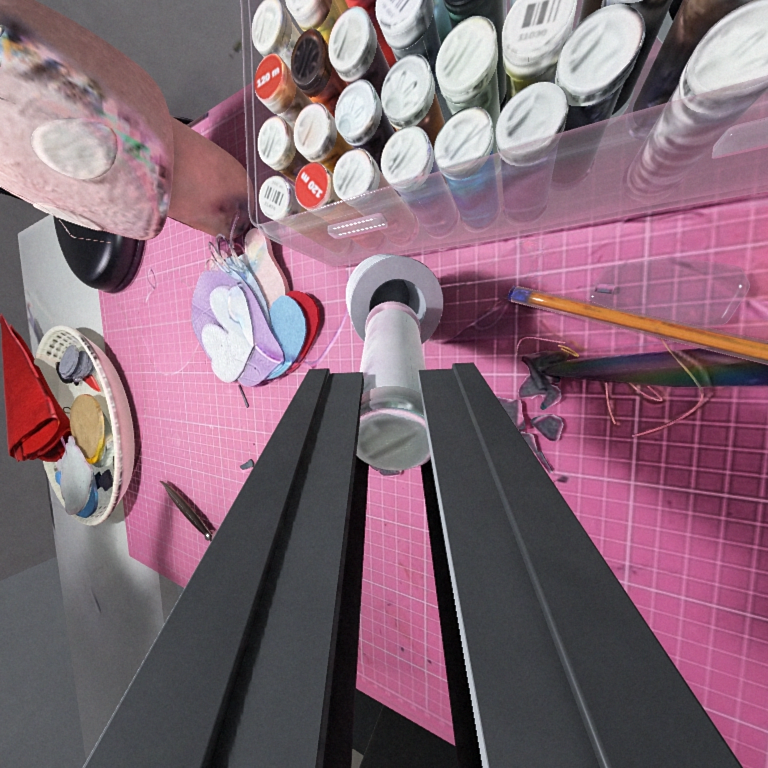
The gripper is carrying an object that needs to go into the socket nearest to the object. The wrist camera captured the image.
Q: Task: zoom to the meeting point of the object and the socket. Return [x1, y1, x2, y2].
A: [320, 240, 570, 490]
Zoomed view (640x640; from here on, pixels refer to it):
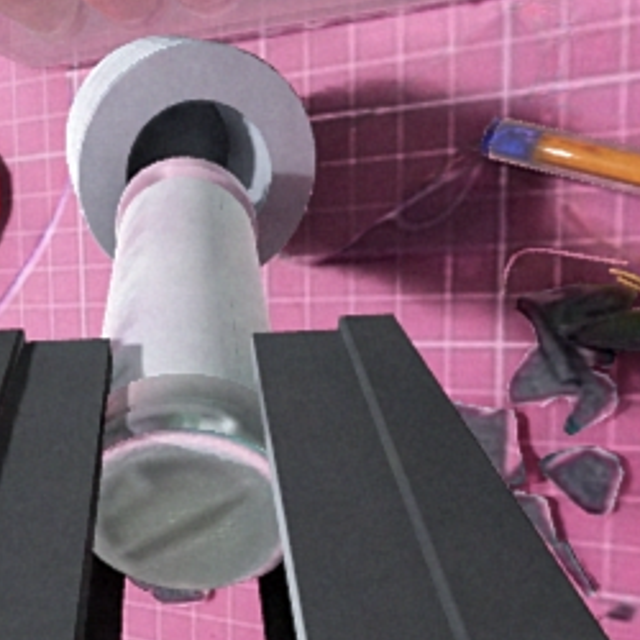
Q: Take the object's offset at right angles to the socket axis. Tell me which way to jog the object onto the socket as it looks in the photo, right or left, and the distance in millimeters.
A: Right, 2.8 millimeters
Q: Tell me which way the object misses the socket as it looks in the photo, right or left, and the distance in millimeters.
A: Left, 2.8 millimeters
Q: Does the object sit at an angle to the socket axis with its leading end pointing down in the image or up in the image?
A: Up
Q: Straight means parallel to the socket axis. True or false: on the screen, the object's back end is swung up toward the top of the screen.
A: False
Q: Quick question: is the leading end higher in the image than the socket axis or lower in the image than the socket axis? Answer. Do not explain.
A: Lower
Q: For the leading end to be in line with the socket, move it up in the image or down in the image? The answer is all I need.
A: Up
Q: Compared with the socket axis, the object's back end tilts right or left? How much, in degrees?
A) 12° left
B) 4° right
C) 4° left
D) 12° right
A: A
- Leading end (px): (186, 222)
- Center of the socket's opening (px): (199, 177)
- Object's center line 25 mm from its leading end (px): (184, 310)
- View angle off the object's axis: 23°
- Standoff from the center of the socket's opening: 0.0045 m
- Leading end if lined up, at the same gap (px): (206, 183)
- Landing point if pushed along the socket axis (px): (180, 214)
